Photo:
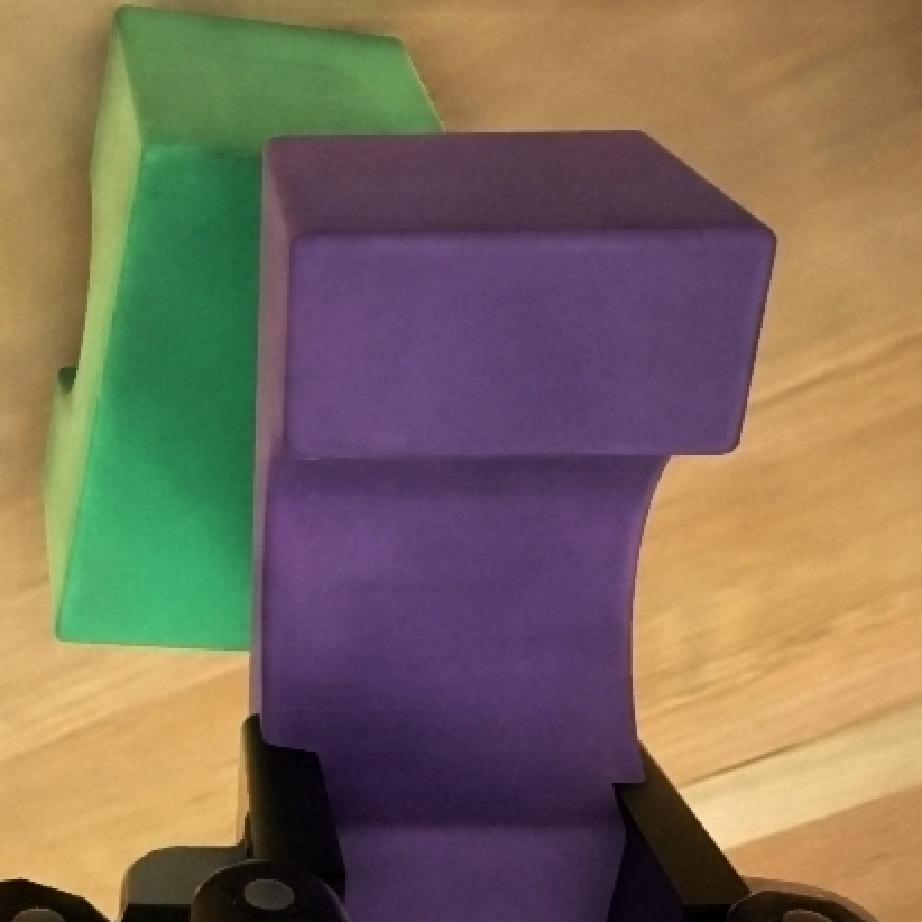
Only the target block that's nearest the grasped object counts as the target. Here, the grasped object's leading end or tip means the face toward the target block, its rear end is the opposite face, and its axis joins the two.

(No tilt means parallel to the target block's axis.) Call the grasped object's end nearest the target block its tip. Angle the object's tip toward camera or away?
toward
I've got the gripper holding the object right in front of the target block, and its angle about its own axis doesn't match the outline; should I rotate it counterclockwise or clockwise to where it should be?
Rotate it 10° clockwise.
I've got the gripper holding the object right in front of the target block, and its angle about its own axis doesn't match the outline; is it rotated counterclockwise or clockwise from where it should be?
It's rotated 10° counterclockwise from where it should be.
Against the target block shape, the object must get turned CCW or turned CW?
CW
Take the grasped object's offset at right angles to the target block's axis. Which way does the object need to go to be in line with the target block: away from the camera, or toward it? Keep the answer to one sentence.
It needs to go away from the camera.
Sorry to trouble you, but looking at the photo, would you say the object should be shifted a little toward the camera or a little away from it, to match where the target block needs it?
away
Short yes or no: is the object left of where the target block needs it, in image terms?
No
